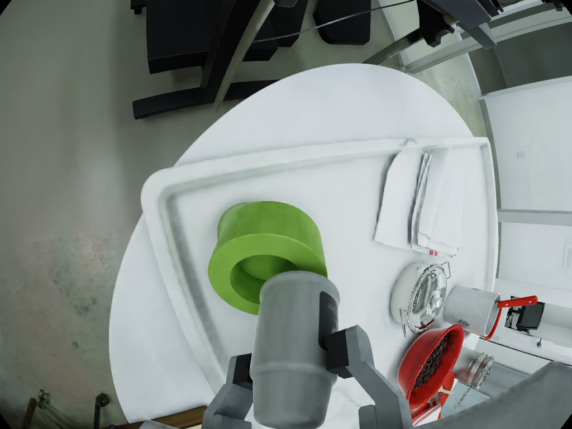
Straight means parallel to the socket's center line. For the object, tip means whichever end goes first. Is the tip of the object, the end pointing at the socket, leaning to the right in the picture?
Yes

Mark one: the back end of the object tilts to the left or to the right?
left

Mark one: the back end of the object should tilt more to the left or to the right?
right

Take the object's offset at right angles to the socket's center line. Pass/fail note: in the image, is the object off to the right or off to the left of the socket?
Off to the right

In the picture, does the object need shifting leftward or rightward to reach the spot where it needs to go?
It needs shifting leftward.

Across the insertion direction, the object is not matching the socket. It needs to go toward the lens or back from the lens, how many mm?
Back from the lens, 1.6 mm.
